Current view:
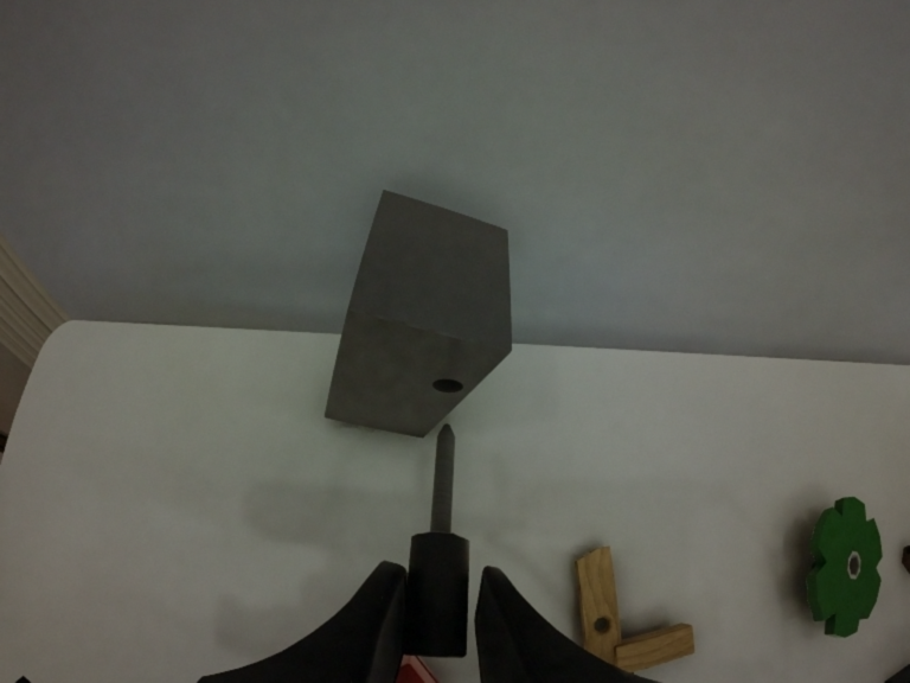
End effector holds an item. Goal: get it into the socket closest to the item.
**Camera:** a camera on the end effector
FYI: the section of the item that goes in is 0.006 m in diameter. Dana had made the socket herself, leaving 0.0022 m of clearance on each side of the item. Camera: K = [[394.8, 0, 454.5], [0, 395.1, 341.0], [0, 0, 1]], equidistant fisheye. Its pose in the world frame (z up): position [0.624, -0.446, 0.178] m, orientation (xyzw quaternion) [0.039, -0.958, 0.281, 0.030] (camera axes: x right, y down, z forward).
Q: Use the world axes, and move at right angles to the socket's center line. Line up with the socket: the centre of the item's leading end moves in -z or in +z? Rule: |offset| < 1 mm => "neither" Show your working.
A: Move right ≈ -0.7 mm, along [-1.00, 0.00, 0.03]
Move away from the camera ≈ -4.8 mm, along [-0.03, 0.00, -1.00]
z: -0.7 × 0.03 + -4.8 × -1.0 = 4.8 mm
So: +z

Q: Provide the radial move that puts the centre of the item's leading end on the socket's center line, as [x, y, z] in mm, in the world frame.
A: [0.9, 0.0, 4.8]

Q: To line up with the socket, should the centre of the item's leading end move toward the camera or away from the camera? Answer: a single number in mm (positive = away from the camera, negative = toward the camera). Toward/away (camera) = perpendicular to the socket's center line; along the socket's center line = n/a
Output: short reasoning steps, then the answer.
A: Leading end at [447, 424], socket at [447, 386]
Gap along the axis ≈ 12.2 mm
Pushed straight in, it lands at [449, 392]
Its miss has a component of 6.1 px away from the camera
Scale that way ≈ 1.26 px/mm
Offset = 6.1 / 1.26 = 4.8 mm
So: -4.8

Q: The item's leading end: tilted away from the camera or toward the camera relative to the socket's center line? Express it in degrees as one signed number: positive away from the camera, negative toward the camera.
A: 14

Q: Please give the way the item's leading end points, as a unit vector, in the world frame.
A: [0.00, -0.97, -0.23]

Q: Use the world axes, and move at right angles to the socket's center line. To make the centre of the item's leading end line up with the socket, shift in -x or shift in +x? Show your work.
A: Move right ≈ -0.7 mm, along [-1.00, 0.00, 0.03]
Move away from the camera ≈ -4.8 mm, along [-0.03, 0.00, -1.00]
x: -0.7 × -1.0 + -4.8 × -0.03 = 0.8 mm
So: +x

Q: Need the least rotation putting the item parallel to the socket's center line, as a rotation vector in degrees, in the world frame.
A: [-14, 0, 0]
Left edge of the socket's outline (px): [432, 384]
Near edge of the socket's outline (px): [448, 379]
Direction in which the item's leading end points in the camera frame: [0.04, -0.69, 0.72]
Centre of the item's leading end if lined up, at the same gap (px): [445, 419]
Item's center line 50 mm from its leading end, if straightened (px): [436, 576]
